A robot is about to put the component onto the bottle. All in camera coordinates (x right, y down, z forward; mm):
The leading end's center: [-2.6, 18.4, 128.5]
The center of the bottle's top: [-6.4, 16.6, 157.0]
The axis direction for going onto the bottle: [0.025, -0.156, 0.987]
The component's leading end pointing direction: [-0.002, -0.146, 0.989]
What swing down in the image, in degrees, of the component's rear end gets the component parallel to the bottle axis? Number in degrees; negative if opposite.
1
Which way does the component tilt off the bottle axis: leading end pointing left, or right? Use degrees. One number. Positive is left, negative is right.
2
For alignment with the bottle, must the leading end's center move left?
yes
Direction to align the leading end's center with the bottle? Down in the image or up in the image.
down
